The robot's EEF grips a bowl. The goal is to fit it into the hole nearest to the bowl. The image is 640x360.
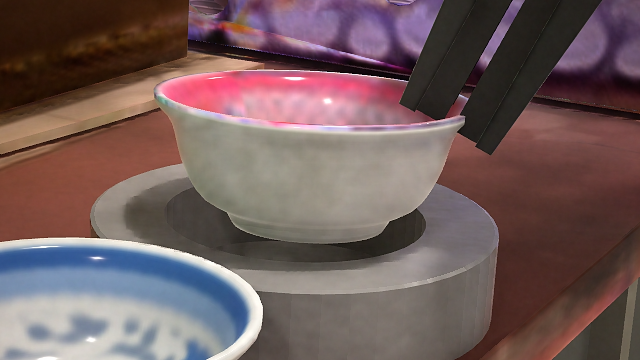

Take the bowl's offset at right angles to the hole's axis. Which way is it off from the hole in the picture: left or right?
Right
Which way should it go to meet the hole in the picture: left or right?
Left
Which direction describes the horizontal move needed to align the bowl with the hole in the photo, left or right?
Left
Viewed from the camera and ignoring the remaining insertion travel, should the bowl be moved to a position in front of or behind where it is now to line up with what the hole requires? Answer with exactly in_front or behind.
behind
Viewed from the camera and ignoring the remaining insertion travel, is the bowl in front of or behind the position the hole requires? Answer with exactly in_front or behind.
in_front
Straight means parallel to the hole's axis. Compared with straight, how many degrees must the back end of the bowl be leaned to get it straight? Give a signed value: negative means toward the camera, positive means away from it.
-5.1°
